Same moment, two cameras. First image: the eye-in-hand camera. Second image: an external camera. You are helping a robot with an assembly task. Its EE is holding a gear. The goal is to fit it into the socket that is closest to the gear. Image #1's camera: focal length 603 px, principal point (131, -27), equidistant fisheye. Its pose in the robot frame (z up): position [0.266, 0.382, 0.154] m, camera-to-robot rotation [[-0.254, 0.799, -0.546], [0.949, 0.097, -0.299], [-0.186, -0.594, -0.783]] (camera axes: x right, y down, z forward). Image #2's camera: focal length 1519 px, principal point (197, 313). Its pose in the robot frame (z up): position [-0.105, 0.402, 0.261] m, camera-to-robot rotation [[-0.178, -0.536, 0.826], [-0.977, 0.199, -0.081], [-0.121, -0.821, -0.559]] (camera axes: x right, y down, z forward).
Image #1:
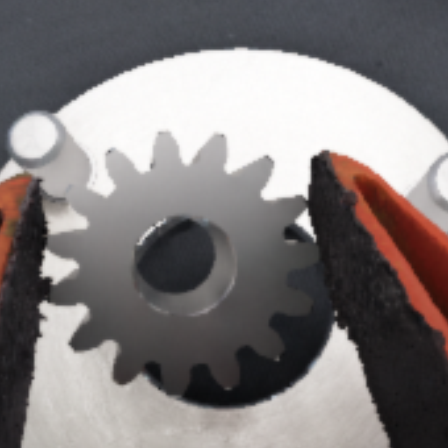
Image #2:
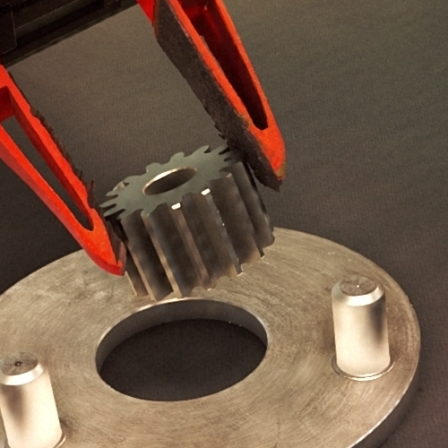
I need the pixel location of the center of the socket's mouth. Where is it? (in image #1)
(226, 303)
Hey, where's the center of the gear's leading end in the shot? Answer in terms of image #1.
(175, 255)
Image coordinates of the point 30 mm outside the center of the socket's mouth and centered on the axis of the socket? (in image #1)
(219, 289)
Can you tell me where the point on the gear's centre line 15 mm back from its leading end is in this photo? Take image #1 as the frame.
(179, 261)
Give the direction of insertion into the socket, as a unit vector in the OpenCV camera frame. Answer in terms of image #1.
[0.19, 0.59, 0.78]
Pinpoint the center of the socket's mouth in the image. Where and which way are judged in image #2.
(180, 347)
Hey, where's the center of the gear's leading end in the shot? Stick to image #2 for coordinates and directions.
(203, 261)
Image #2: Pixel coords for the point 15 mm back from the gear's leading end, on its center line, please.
(183, 214)
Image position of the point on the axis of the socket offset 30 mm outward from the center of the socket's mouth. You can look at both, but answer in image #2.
(167, 260)
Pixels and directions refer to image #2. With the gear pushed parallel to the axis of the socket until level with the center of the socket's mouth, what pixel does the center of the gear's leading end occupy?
(216, 349)
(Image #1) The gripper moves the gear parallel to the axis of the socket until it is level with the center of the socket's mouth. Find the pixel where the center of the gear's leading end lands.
(190, 276)
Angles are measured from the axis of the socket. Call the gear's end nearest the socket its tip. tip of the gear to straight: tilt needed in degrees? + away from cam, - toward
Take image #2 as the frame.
+10.3°
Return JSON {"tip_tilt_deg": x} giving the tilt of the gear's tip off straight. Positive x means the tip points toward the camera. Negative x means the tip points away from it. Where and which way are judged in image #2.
{"tip_tilt_deg": 10.3}
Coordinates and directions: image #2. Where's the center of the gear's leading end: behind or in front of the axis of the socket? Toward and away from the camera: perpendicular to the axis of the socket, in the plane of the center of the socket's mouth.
in front
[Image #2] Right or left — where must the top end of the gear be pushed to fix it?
It must be pushed to the right.
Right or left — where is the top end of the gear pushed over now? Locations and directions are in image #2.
It is pushed over to the left.
